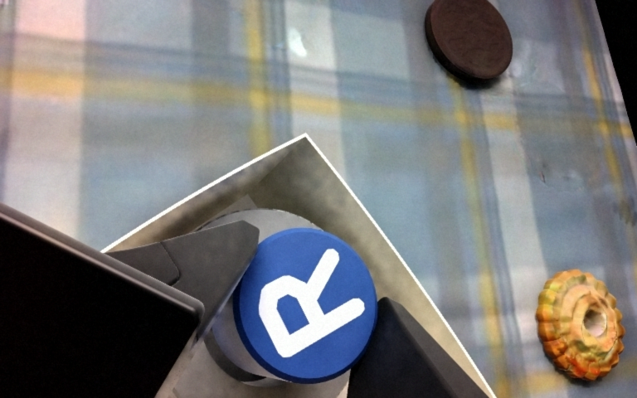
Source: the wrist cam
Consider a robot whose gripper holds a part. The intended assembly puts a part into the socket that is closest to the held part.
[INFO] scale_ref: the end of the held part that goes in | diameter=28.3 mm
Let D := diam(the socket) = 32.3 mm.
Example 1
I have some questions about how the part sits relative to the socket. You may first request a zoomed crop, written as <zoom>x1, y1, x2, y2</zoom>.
<zoom>110, 158, 350, 398</zoom>
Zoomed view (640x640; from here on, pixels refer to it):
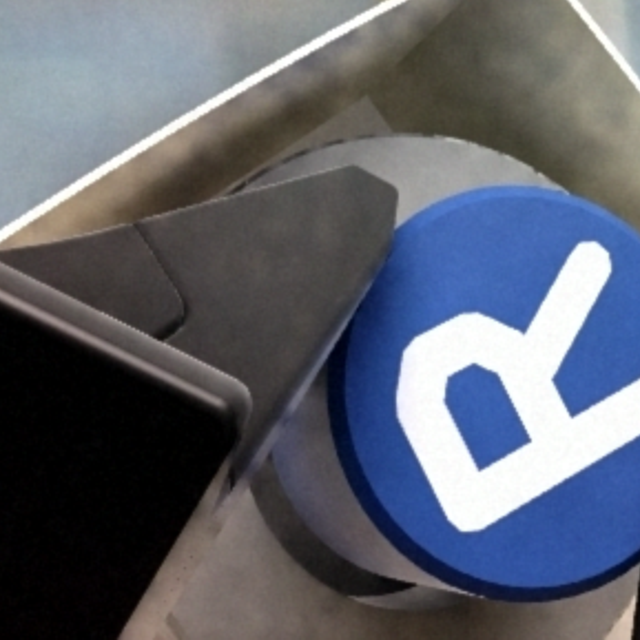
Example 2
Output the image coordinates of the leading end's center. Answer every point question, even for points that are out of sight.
(427, 411)
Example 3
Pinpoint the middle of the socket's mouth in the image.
(420, 418)
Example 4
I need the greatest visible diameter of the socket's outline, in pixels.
372
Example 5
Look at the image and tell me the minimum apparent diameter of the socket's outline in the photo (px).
346
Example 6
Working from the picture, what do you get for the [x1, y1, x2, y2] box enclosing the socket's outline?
[238, 238, 584, 608]
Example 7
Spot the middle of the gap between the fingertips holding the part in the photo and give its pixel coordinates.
(514, 331)
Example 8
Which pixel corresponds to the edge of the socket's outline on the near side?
(238, 450)
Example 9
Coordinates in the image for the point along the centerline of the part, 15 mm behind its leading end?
(474, 400)
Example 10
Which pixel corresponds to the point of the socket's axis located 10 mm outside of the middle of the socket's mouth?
(456, 411)
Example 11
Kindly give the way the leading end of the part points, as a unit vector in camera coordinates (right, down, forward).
[-0.33, 0.26, 0.91]
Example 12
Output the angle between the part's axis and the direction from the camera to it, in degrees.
14.2
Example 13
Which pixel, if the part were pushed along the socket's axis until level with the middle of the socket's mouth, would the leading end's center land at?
(418, 413)
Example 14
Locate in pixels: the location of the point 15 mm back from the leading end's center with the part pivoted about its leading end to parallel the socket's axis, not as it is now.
(485, 400)
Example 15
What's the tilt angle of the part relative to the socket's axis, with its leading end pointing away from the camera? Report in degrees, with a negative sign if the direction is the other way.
3.5
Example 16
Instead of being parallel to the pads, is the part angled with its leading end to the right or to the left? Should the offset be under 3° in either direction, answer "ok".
ok
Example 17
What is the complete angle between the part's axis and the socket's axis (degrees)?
3.6
